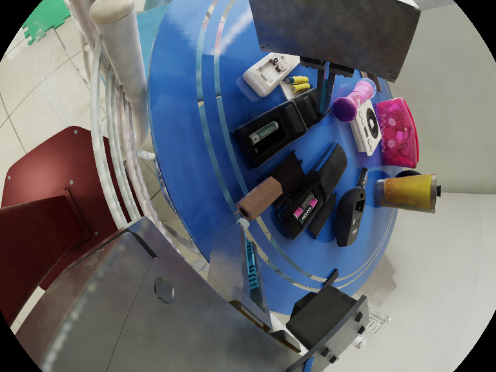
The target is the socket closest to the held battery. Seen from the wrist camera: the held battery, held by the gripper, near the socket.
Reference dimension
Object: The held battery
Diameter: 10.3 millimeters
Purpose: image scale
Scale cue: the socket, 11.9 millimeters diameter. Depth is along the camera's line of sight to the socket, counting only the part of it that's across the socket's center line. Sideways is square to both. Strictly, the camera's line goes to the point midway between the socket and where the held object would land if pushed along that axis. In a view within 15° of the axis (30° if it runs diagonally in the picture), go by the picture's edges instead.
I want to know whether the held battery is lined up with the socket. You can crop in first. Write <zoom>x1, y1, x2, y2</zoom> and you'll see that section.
<zoom>210, 160, 310, 260</zoom>
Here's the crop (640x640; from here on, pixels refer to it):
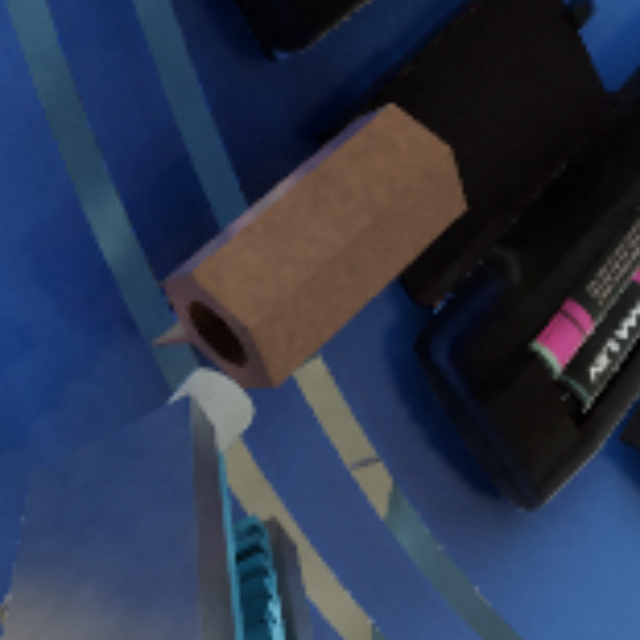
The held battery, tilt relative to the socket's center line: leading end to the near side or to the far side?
far side
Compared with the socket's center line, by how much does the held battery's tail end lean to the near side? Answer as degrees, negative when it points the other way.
13
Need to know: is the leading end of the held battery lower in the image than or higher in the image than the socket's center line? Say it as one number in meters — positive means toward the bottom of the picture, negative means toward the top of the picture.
0.0067
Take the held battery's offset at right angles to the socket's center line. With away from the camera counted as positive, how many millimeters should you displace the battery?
4.7 mm
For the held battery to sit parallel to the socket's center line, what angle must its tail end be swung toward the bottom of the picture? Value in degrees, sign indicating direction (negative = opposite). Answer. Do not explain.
-8
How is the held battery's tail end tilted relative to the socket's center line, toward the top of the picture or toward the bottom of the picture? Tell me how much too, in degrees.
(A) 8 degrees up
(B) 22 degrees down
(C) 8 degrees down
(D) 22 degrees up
C
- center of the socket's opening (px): [217, 334]
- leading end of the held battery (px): [227, 390]
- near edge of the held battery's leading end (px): [241, 376]
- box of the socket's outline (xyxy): [187, 301, 247, 367]
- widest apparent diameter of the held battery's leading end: 75 px
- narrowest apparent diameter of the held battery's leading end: 37 px
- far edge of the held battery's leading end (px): [213, 402]
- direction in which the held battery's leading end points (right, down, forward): [0.52, -0.58, 0.63]
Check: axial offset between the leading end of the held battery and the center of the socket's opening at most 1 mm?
no
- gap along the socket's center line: 0.0059 m
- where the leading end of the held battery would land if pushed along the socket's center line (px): [257, 362]
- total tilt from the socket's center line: 15 degrees
